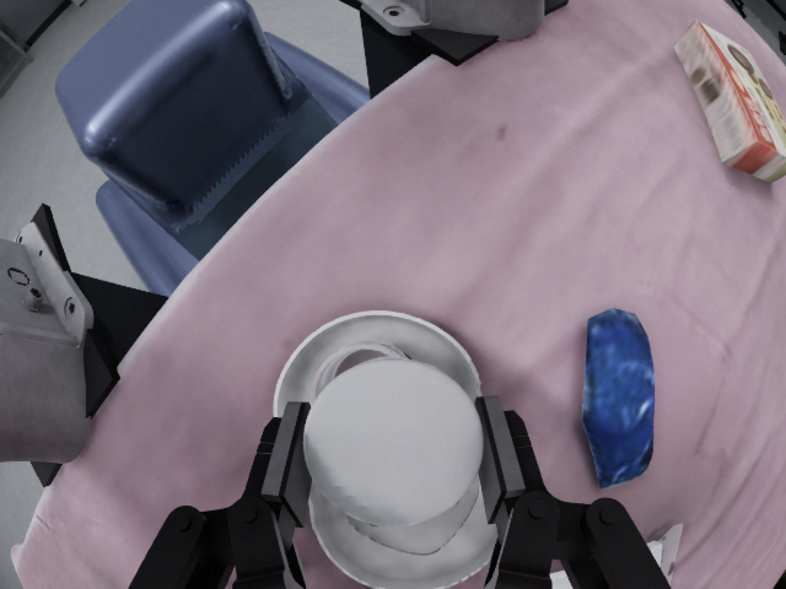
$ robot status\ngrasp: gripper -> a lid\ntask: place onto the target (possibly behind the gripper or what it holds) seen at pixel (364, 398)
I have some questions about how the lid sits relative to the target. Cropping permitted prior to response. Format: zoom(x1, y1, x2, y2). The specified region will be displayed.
zoom(260, 250, 570, 560)
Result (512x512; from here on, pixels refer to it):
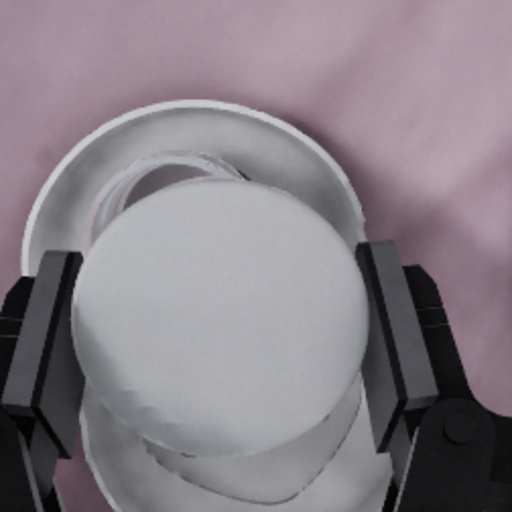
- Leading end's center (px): (221, 304)
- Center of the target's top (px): (171, 245)
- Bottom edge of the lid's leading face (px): (220, 420)
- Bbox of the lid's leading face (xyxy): [92, 176, 350, 419]
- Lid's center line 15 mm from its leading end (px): (219, 324)
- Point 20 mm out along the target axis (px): (162, 259)
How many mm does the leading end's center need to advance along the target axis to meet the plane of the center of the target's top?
Unclear when looking along the axis: about 14 to 29 mm. A look from the side would settle it.
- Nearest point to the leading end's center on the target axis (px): (160, 261)
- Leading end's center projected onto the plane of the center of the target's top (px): (222, 281)
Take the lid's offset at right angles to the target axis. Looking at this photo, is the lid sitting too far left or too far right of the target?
It's sitting too far right.
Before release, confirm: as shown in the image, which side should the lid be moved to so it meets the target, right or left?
Left
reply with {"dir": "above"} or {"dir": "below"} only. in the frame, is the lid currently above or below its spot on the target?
{"dir": "below"}
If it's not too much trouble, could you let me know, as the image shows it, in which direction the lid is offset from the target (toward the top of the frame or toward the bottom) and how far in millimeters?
Toward the bottom of the frame, 9 mm
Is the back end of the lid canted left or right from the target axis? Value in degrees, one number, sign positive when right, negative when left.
0
